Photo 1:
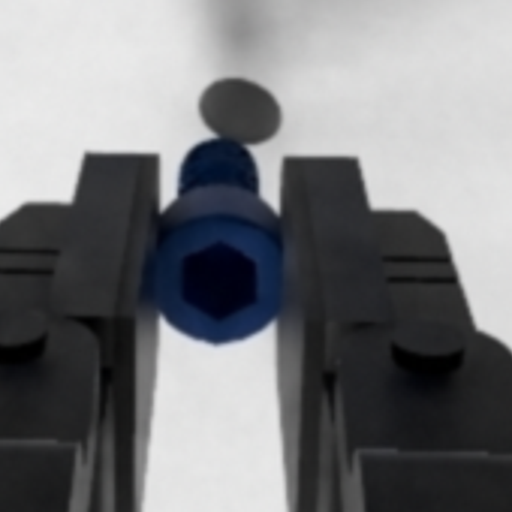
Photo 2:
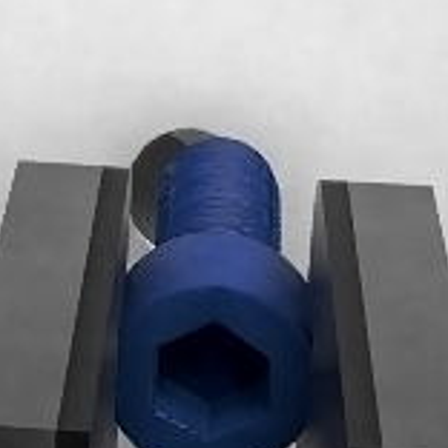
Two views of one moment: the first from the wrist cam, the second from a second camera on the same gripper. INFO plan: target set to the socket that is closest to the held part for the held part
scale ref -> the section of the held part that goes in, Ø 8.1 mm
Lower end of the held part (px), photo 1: (218, 173)
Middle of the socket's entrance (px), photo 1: (239, 112)
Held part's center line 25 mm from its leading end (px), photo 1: (219, 267)
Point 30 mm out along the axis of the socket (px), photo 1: (168, 309)
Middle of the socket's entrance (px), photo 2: (187, 192)
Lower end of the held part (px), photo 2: (220, 192)
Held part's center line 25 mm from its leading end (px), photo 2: (212, 359)
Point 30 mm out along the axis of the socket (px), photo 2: (298, 208)
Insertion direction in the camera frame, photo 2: [-0.22, 0.04, 0.97]
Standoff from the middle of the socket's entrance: 10 mm
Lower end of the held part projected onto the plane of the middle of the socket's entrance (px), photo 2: (188, 188)
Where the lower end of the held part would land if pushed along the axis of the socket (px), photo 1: (239, 115)

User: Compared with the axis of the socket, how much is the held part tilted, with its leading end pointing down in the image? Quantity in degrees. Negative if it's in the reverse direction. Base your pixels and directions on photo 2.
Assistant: -22

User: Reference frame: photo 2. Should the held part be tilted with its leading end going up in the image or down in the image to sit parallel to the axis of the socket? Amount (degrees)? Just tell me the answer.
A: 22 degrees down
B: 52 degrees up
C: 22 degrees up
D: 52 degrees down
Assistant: A

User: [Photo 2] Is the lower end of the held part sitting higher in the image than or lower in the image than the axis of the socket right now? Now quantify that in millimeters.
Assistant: 0 mm
